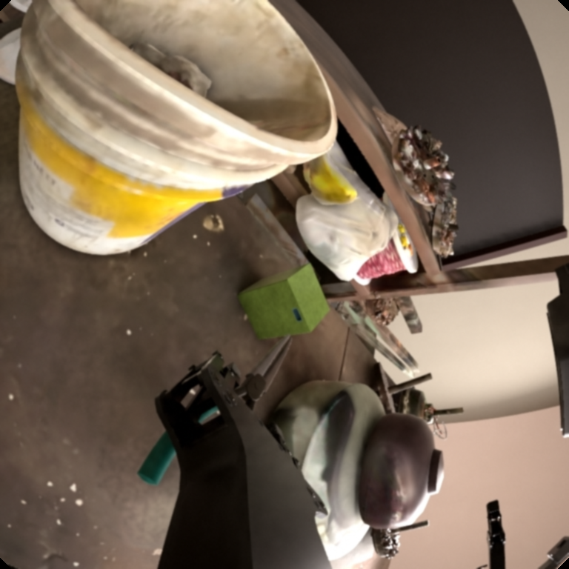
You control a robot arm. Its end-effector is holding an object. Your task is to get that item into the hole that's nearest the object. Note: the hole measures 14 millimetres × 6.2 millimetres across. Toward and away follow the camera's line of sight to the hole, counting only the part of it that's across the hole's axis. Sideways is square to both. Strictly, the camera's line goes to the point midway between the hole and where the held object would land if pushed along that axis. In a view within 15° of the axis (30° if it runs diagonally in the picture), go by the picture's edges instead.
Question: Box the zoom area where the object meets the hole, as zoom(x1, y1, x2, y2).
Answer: zoom(220, 270, 320, 370)
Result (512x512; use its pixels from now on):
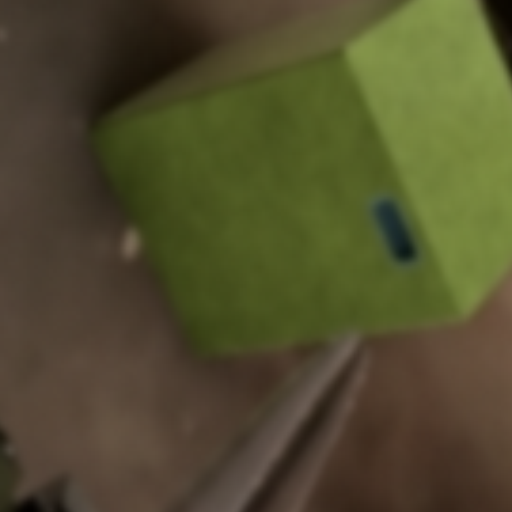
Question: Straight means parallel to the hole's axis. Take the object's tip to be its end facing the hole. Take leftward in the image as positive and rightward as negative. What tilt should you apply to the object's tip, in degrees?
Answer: -4°
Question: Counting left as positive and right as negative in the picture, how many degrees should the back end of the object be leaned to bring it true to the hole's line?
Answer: 4°
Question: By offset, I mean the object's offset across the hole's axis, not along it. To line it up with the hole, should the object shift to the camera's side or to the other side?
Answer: the camera's side
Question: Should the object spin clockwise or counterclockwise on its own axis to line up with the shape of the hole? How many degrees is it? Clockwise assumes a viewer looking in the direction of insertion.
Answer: clockwise, 9 degrees
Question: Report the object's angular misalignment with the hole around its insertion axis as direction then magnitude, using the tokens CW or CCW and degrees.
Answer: CCW 9
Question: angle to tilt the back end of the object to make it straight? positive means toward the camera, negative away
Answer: -14°
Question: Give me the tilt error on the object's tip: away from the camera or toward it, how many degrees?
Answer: Away from the camera, 14°
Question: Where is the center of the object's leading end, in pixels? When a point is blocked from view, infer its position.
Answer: (358, 341)
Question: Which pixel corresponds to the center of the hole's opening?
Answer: (394, 231)
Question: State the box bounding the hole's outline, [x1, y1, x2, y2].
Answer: [369, 198, 420, 263]
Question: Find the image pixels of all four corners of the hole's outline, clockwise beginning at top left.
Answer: (369, 203), (393, 198), (420, 259), (396, 263)
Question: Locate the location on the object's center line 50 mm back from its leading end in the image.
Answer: (263, 476)
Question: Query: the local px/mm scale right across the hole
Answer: 4.9
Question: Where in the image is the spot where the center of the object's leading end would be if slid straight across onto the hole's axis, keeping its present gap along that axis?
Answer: (327, 296)
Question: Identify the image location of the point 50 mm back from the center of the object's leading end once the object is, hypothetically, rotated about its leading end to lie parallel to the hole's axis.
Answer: (207, 495)
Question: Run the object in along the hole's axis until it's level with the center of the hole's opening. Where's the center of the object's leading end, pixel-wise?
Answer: (422, 273)
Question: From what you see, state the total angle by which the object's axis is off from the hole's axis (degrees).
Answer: 15 degrees
